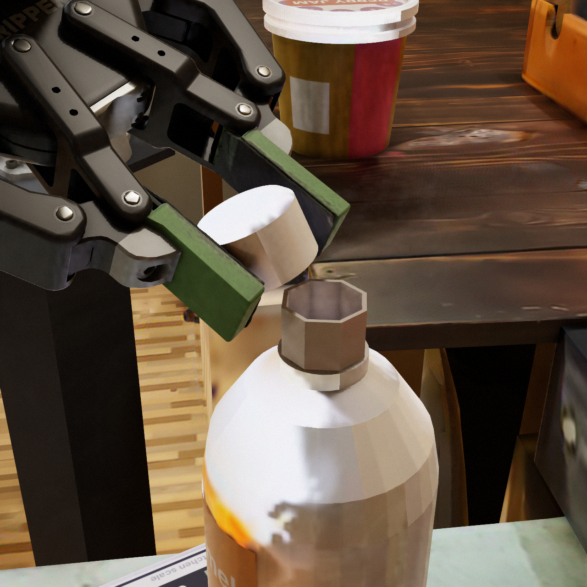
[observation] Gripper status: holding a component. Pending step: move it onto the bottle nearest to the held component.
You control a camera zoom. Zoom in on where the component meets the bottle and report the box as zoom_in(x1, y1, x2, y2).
zoom_in(100, 160, 390, 450)
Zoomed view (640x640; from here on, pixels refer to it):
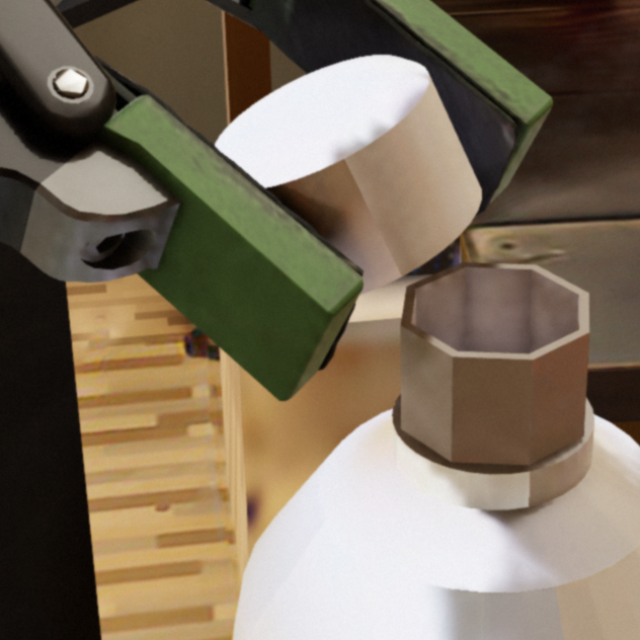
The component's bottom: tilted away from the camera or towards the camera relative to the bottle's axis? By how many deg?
2.1° towards
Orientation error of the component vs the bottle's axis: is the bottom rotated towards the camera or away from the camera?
Towards
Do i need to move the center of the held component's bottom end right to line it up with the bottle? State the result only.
Yes
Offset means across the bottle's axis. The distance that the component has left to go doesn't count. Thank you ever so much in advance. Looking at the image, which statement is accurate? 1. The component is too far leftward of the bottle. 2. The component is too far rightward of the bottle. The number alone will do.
1
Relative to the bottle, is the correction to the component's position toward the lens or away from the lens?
Toward the lens
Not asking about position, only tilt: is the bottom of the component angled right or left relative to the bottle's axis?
Right
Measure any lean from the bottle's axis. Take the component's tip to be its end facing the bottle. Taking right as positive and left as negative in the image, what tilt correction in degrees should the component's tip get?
-23.4°
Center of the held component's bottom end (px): (372, 236)
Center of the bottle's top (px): (495, 309)
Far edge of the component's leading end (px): (377, 185)
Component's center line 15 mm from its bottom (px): (326, 144)
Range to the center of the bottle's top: 26.6 cm
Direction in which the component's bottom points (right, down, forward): [0.39, 0.81, 0.43]
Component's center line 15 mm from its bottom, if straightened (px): (370, 138)
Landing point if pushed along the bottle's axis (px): (372, 288)
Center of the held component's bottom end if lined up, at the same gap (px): (497, 256)
